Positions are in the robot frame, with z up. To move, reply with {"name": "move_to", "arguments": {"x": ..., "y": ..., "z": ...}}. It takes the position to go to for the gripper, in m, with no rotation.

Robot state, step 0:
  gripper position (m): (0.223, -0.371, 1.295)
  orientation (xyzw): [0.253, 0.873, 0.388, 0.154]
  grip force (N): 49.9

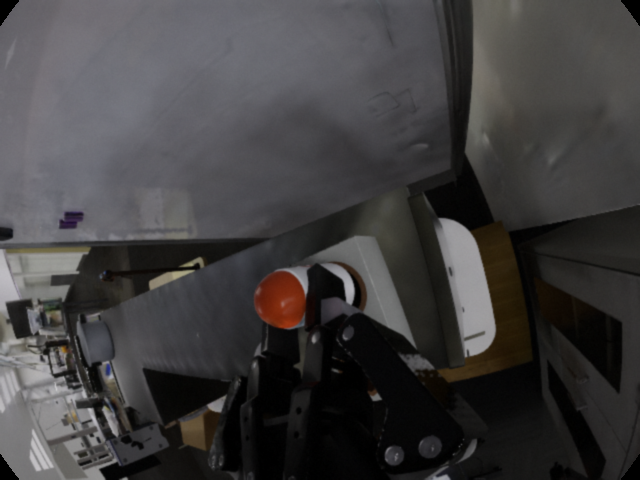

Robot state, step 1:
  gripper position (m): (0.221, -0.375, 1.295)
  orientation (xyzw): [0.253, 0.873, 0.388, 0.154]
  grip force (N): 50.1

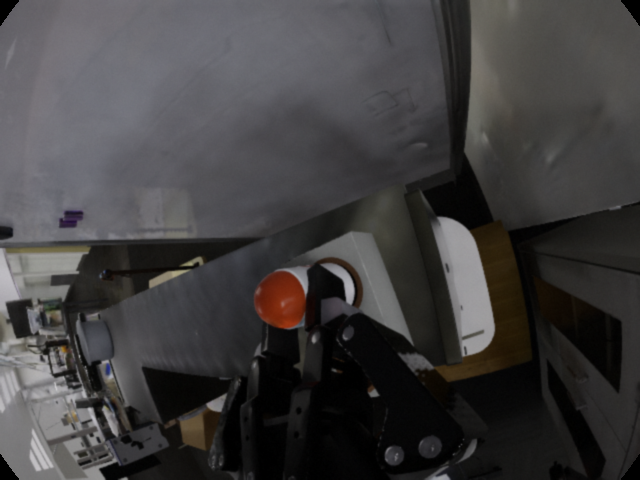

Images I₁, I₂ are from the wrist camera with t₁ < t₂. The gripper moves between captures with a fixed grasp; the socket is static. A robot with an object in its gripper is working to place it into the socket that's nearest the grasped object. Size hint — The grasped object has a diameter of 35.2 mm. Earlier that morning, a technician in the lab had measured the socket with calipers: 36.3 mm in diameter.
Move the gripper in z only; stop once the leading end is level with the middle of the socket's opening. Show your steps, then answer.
Now at (0.221, -0.375, 1.295)
Move by (0.000, 0.000, -0.003)
x: 0.221 + 0.000 = 0.221
y: -0.375 + 0.000 = -0.375
z: 1.295 - 0.003 = 1.292
=> {"name": "move_to", "arguments": {"x": 0.221, "y": -0.375, "z": 1.292}}
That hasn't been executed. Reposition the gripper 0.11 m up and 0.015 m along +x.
{"name": "move_to", "arguments": {"x": 0.236, "y": -0.375, "z": 1.405}}
